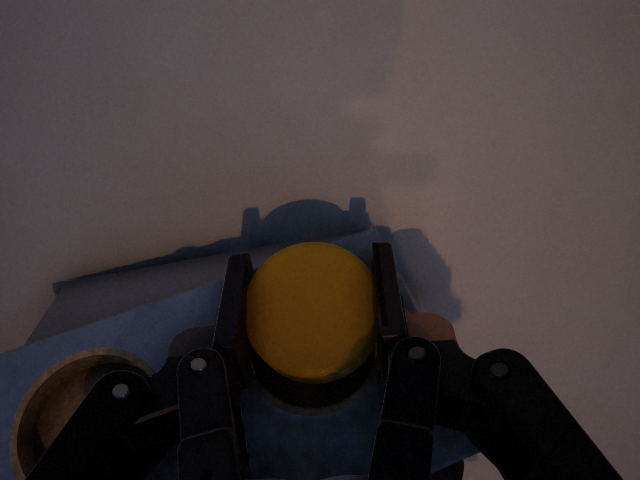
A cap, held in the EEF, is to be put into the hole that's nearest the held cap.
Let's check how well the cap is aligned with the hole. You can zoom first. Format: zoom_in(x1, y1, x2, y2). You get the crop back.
zoom_in(180, 170, 450, 440)
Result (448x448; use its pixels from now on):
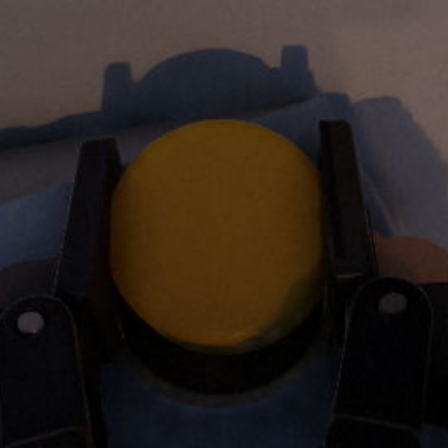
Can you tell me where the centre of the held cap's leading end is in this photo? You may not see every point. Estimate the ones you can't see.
[225, 246]
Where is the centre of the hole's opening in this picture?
[219, 283]
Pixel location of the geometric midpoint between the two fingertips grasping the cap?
[219, 158]
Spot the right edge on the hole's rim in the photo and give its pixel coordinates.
[327, 277]
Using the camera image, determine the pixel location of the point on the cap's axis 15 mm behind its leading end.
[218, 225]
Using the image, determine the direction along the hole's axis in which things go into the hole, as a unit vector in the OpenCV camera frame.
[0.01, 0.48, 0.88]
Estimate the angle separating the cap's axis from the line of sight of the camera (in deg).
14.8°
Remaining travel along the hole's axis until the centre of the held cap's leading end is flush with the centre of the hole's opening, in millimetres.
5.0 mm
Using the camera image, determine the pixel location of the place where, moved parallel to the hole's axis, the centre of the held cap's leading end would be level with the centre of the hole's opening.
[225, 254]
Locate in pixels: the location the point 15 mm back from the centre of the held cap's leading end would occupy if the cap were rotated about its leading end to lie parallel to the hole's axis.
[224, 218]
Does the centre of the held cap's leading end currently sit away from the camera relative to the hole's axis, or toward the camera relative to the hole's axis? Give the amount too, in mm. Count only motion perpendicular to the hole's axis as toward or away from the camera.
away, 5.9 mm
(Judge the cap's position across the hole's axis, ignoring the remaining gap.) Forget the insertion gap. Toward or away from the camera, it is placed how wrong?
Too far away from the camera
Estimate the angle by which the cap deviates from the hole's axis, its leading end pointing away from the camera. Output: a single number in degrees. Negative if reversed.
+5.3
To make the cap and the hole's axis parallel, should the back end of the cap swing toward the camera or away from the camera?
away
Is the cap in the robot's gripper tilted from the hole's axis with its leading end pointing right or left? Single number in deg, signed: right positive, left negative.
+4.2
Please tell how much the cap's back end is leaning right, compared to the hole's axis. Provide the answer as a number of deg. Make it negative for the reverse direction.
-4.2
